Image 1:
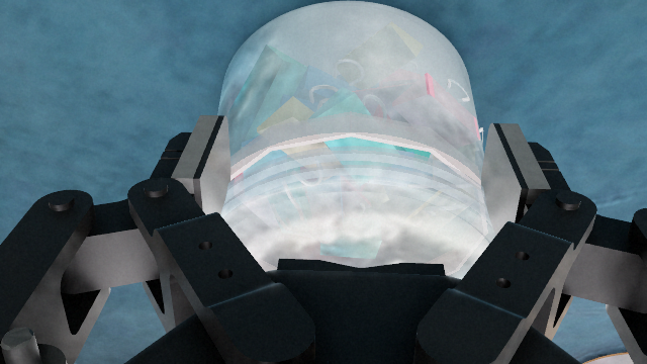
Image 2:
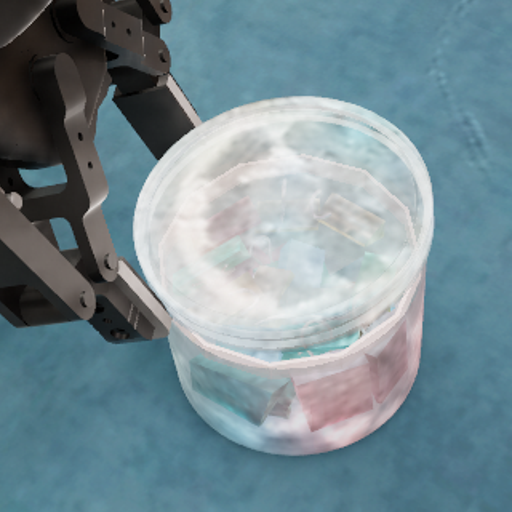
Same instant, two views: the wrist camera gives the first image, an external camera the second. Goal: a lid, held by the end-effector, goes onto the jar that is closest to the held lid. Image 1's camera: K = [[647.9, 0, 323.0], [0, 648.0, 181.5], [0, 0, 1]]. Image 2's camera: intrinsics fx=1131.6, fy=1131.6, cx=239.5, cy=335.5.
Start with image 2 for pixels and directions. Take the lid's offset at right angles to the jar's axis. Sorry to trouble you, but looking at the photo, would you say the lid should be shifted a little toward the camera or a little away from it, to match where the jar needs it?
toward
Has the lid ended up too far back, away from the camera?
Yes
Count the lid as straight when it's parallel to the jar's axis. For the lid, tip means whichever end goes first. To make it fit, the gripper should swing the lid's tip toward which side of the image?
Left
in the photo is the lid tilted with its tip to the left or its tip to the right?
right
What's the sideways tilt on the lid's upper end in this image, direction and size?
Left, 4°
